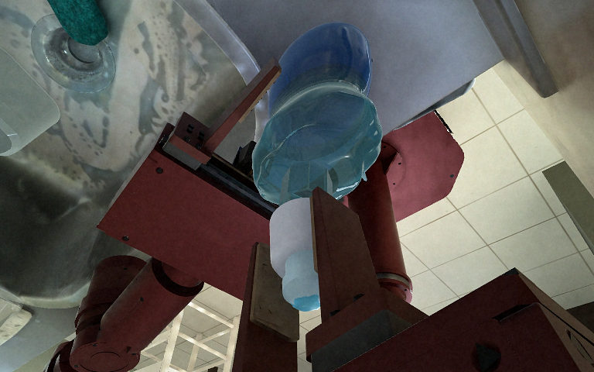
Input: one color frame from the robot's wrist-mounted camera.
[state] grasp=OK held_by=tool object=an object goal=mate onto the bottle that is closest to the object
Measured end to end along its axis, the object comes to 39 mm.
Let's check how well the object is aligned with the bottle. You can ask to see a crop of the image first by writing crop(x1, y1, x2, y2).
crop(220, 130, 400, 310)
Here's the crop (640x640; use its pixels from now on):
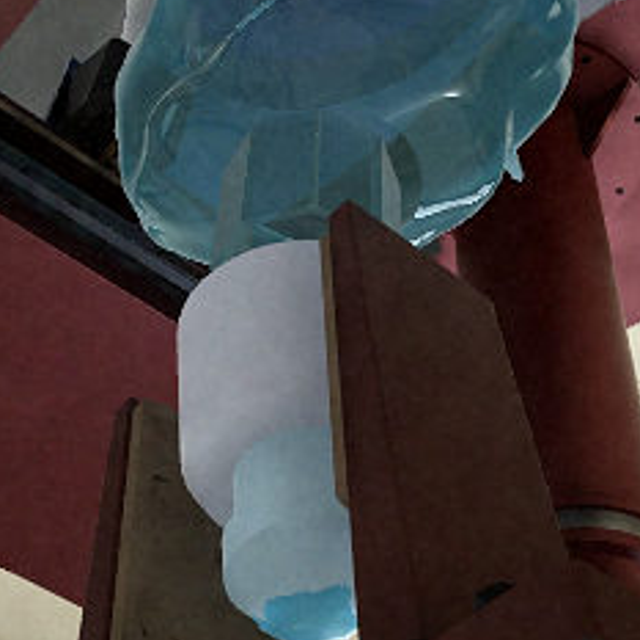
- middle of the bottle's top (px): [306, 277]
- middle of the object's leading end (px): [300, 333]
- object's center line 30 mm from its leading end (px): [322, 529]
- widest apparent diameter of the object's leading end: 245 px
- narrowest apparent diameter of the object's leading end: 175 px
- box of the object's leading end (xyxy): [178, 240, 422, 416]
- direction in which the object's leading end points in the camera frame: [-0.07, -0.63, 0.78]
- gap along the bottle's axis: 11.8 mm
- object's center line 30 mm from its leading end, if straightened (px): [288, 534]
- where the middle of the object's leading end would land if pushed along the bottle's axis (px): [303, 268]
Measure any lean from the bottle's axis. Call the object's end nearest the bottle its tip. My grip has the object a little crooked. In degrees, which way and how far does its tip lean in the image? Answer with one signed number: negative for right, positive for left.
7°
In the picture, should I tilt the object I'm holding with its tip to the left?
No
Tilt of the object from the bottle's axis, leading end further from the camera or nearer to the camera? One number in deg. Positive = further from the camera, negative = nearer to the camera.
2
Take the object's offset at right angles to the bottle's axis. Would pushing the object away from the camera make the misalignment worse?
No
